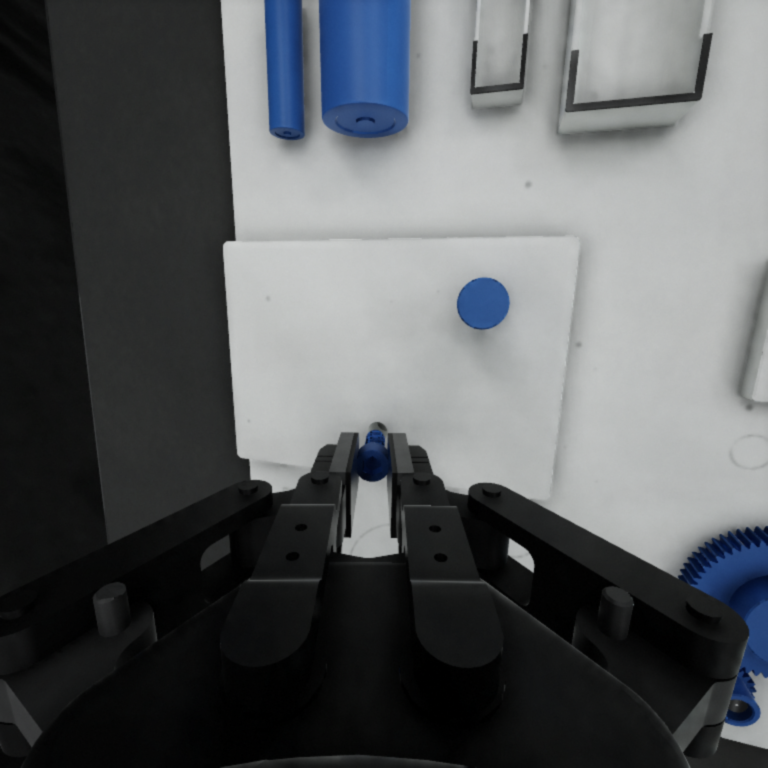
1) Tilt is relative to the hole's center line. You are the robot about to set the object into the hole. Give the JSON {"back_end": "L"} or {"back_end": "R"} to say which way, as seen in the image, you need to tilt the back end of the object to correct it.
{"back_end": "L"}
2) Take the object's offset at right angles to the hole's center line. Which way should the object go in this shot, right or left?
It should go left.
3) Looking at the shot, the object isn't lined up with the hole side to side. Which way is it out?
Right
